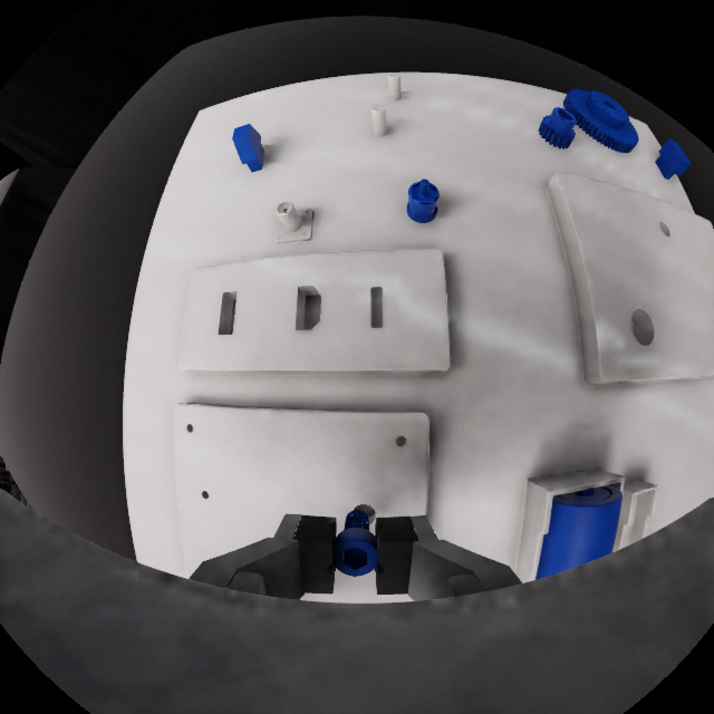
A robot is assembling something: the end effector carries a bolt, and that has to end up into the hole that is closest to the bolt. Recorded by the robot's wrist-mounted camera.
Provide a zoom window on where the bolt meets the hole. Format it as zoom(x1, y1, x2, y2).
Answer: zoom(300, 470, 420, 590)
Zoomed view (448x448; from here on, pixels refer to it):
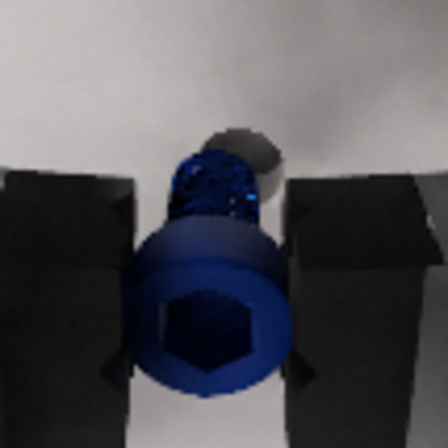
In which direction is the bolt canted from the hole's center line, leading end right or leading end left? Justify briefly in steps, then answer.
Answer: Leading end at (214, 185)
20 mm back along its center line: (209, 280)
If it were straight, that would be at (182, 273)
The difference has a component of 27.7 px right
At about 12.92 px/mm, that's 27.7 / 12.92 = 2.1 mm
Its tail end leans asin(2.1 / 20) = 6° that way, so its leading end points left
Answer: left
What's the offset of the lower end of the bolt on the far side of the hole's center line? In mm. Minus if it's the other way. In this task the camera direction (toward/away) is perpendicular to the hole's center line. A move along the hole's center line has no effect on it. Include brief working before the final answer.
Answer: Leading end at (214, 185), hole at (239, 169)
Gap along the axis ≈ 8.5 mm
Pushed straight in, it lands at (224, 155)
Its miss has a component of 9.7 px closer to the camera
Scale that way ≈ 8.85 px/mm
Offset = 9.7 / 8.85 = 1.1 mm
Answer: -1.1
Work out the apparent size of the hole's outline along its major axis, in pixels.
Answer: 88 px
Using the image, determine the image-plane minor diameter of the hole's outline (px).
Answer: 78 px
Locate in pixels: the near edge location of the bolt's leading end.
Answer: (226, 148)
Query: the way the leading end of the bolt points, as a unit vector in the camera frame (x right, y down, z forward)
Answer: [0.02, 0.13, 0.99]
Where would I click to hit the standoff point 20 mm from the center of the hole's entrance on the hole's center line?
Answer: (215, 248)
